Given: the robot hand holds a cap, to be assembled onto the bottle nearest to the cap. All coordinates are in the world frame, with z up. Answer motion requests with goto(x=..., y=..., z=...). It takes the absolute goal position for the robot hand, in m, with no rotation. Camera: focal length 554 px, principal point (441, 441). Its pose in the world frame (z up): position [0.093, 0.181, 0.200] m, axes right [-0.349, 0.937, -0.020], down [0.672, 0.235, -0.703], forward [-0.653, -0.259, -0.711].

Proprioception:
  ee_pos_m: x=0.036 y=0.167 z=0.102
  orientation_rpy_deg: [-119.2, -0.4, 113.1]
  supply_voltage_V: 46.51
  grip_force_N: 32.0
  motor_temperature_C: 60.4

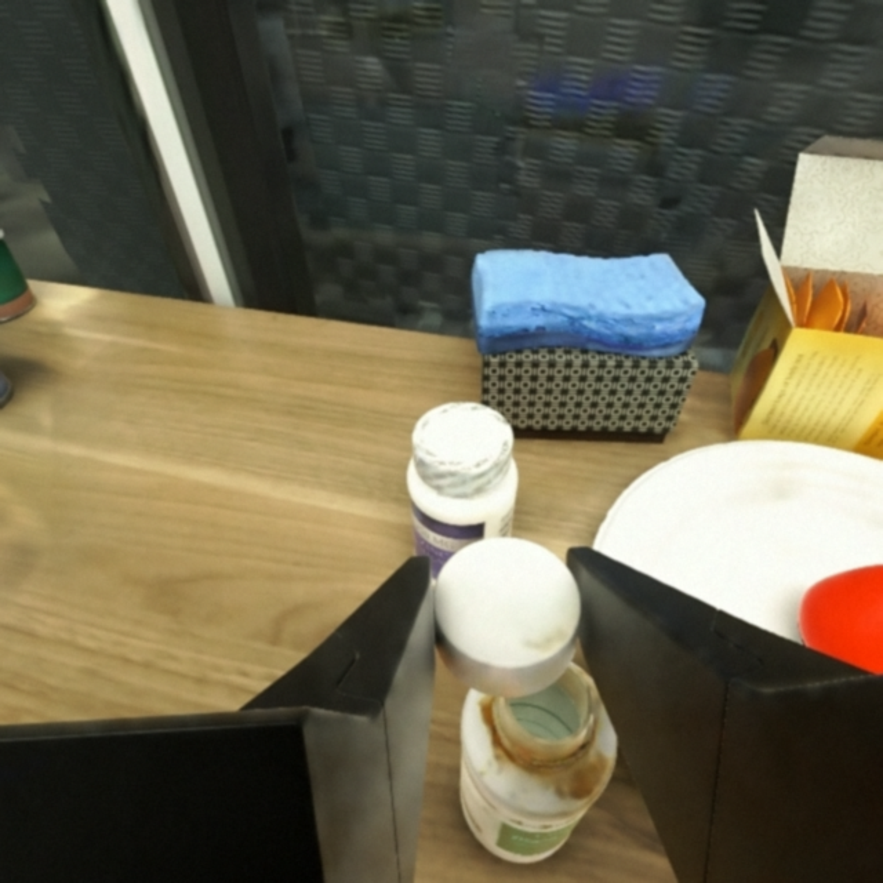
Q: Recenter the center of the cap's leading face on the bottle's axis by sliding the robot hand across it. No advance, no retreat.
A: goto(x=0.030, y=0.179, z=0.102)
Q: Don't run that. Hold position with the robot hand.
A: goto(x=0.036, y=0.167, z=0.102)
